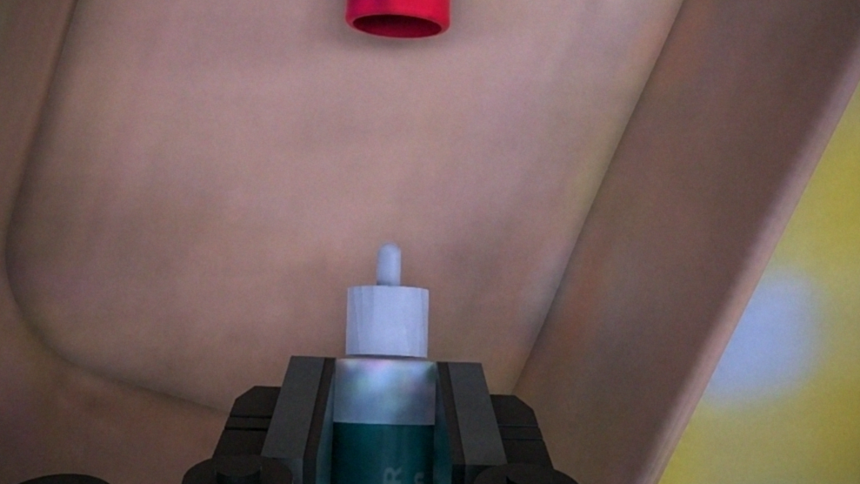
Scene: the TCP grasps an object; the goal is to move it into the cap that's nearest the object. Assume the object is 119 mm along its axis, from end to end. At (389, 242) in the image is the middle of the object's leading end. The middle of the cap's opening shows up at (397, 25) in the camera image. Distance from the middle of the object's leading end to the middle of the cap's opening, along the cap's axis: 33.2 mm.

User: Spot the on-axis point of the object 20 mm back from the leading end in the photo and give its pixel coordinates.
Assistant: (386, 373)
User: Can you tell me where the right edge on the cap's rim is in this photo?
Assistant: (442, 28)
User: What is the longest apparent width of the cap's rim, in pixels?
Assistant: 89
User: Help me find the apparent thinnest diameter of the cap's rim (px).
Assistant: 23
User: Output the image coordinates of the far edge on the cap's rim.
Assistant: (396, 36)
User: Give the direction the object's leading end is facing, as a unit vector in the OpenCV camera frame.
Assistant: [0.02, -0.99, 0.13]
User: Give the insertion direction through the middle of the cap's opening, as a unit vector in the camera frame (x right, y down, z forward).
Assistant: [0.05, -1.00, 0.05]
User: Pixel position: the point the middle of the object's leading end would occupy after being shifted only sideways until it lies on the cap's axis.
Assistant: (386, 241)
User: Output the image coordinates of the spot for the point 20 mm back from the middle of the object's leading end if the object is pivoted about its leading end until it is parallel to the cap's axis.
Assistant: (383, 372)
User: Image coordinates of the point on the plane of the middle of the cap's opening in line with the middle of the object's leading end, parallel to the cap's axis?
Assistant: (399, 28)
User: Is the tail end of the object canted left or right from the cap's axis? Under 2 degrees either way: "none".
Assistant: none
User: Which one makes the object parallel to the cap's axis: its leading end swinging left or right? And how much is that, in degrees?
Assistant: 1 degree right
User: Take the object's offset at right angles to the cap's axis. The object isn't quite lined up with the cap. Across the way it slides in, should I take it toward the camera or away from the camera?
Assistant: toward
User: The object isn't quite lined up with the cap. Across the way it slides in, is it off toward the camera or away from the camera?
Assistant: away
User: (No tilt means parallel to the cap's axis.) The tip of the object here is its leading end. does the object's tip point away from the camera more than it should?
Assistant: yes
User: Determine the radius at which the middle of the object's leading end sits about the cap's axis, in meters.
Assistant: 0.0018
